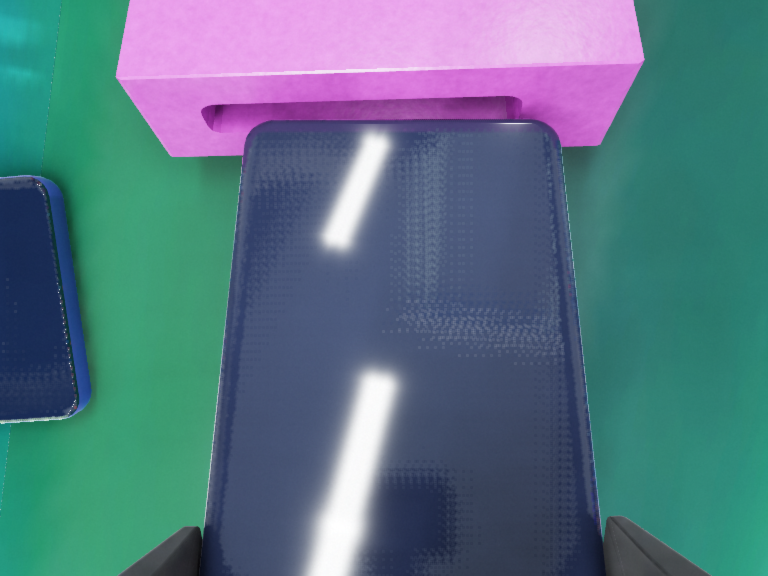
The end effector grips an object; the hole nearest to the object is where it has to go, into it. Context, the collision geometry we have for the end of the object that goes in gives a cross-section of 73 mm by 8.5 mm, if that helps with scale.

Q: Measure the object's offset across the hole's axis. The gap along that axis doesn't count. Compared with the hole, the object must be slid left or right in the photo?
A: Left
